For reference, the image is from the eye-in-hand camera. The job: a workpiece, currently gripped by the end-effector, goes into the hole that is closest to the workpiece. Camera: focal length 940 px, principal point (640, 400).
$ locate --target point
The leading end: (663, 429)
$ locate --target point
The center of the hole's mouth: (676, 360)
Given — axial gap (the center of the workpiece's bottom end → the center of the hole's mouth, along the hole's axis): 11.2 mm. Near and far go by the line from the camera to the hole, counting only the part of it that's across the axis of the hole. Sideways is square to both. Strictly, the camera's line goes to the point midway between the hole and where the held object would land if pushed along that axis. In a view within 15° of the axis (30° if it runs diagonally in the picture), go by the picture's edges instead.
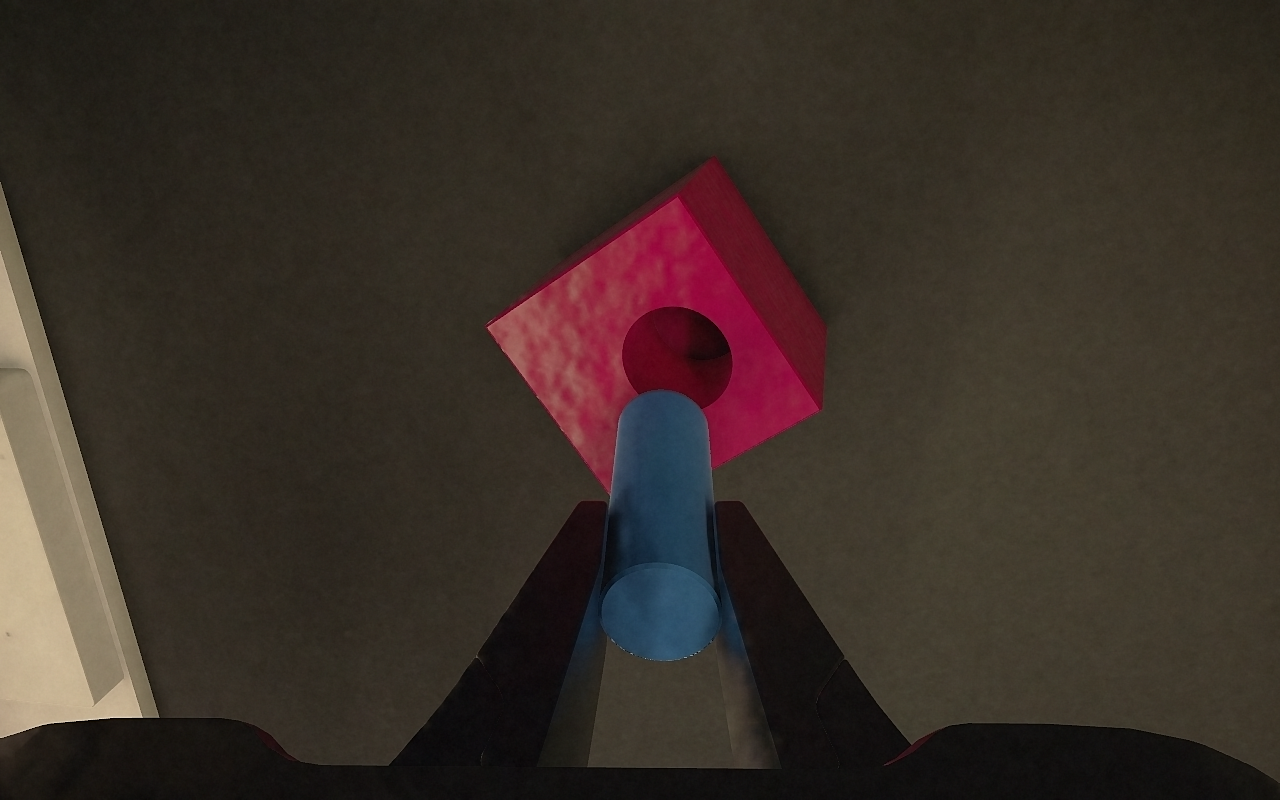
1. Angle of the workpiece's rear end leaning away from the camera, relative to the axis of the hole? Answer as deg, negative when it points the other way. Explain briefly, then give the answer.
If it were straight, the workpiece would be seen about 26° from end-on
It's seen about 28° from end-on
Its rear end leans 28 - 26 = 2° further from the camera, so its leading end points nearer to the camera
So: 2

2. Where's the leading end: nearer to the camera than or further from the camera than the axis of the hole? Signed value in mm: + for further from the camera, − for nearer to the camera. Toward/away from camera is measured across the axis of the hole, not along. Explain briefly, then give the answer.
Leading end at (663, 429), hole at (676, 360)
Gap along the axis ≈ 11.2 mm
Pushed straight in, it lands at (673, 406)
Its miss has a component of 42.5 px further from the camera
Scale that way ≈ 4.93 px/mm
Offset = 42.5 / 4.93 = 8.6 mm
So: 8.6

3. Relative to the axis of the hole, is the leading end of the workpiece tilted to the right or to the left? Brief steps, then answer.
Leading end at (663, 429)
50 mm back along its center line: (658, 611)
If it were straight, that would be at (595, 581)
The difference has a component of 70.0 px to the right
At about 7.69 px/mm, that's 70.0 / 7.69 = 9.1 mm
Its rear end leans asin(9.1 / 50) = 10° that way, so its leading end points to the left
So: left
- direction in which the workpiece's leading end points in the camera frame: [0.03, -0.45, 0.89]
